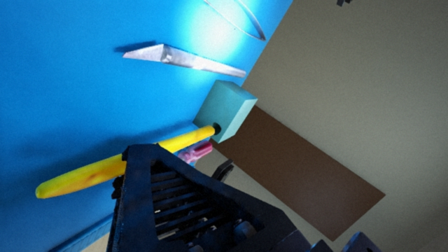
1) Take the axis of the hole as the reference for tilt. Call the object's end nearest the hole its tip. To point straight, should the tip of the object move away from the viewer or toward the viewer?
away
